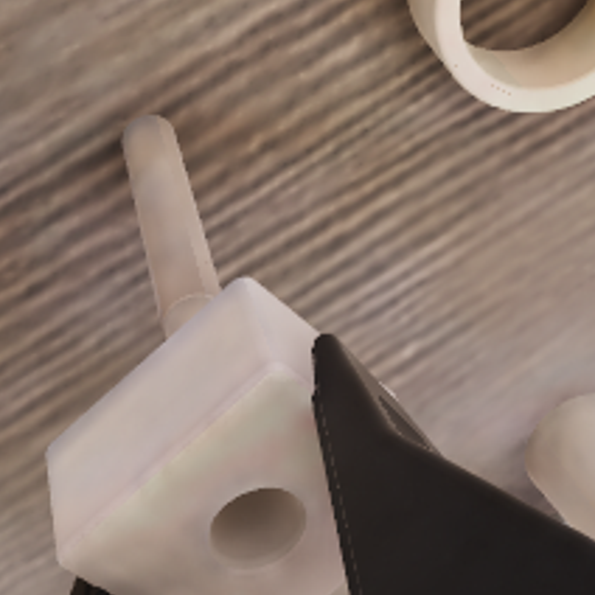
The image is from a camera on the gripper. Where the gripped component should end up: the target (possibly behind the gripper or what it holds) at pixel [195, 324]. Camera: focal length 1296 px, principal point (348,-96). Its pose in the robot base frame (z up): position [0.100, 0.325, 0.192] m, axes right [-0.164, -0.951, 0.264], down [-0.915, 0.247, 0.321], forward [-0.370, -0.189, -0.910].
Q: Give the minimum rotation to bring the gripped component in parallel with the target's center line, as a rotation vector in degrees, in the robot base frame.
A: [-1, 1, 0]
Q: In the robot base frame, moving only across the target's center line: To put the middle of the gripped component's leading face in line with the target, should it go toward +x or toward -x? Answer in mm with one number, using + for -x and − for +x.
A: 3
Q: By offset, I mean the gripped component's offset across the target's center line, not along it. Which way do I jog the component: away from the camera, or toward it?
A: away
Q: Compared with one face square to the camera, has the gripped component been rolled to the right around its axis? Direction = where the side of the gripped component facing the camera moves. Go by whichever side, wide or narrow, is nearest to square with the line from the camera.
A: no
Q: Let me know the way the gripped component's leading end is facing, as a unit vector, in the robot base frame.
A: [0.02, 0.02, -1.00]
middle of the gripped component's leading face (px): (226,423)
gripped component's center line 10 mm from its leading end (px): (245,488)
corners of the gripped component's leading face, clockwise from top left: (39,452), (242,267), (399,397), (212,567)
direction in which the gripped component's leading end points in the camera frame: [-0.29, -0.33, 0.90]
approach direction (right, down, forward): [-0.26, -0.32, 0.91]
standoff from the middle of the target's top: 23 mm
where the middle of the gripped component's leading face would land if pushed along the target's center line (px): (194,301)
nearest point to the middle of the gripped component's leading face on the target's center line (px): (226,448)
